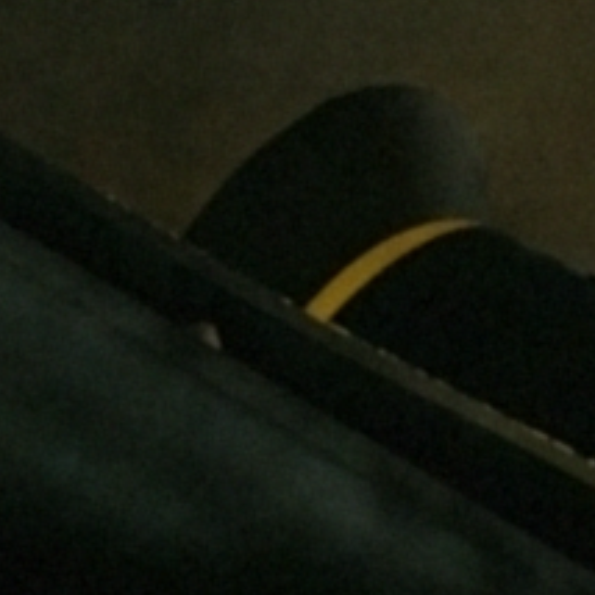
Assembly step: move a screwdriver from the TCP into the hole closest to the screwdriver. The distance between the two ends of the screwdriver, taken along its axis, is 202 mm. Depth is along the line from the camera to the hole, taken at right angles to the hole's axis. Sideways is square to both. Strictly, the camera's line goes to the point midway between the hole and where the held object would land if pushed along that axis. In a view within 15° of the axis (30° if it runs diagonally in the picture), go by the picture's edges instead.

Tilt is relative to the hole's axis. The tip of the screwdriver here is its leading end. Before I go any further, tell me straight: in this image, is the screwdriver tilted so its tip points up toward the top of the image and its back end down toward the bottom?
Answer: Yes
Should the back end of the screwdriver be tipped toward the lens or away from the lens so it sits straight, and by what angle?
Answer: Toward the lens, 10°
